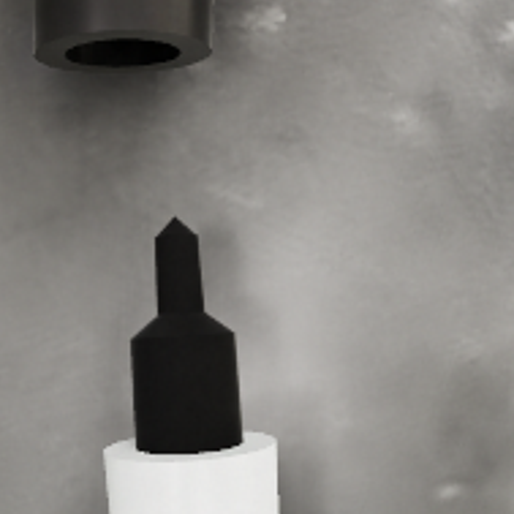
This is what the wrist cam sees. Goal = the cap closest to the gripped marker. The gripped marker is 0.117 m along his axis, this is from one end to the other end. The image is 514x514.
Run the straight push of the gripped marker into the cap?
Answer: No. Tilt the gripped marker's tail end 2° left and 11° away from the camera, pivoting on its leading end. Move the gripped marker 4.6 mm left. Then slide it straight in.

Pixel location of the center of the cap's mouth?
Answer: [122, 54]

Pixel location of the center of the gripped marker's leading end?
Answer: [175, 215]

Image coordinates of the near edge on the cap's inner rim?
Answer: [120, 38]

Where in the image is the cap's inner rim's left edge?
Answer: [64, 56]

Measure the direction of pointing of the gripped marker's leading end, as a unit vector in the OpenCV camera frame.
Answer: [-0.06, -0.99, -0.08]

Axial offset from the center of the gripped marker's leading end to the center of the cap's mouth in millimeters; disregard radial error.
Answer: 15.2 mm

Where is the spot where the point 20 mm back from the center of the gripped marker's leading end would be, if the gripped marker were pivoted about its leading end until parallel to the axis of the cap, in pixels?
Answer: [178, 425]

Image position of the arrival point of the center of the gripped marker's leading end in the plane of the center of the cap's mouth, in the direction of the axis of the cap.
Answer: [173, 54]
